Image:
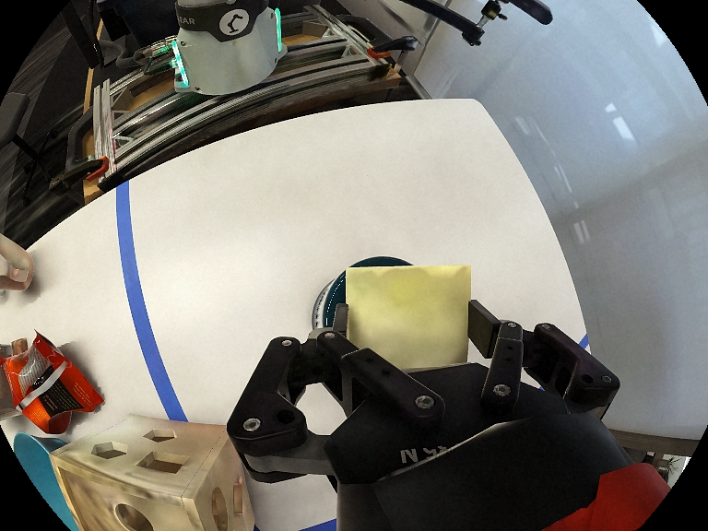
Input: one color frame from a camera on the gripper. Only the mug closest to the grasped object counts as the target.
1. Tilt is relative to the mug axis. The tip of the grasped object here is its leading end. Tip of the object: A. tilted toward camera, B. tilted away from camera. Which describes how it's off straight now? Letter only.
B

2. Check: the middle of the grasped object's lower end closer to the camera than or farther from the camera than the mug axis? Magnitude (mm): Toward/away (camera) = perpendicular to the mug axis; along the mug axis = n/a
Farther, 2 mm

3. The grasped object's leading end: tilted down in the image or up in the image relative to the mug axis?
Up

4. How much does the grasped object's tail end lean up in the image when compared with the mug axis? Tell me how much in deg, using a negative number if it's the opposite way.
-11

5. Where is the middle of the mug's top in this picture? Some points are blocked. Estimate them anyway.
[388, 318]

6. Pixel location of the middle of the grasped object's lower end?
[406, 327]

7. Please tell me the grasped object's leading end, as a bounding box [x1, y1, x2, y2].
[345, 264, 463, 384]

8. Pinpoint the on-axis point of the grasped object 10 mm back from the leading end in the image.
[409, 330]

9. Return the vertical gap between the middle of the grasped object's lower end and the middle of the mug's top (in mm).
29 mm

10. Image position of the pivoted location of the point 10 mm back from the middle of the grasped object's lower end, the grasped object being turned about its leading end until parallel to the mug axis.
[412, 327]

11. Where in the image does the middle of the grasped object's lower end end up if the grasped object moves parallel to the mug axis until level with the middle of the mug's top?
[391, 326]
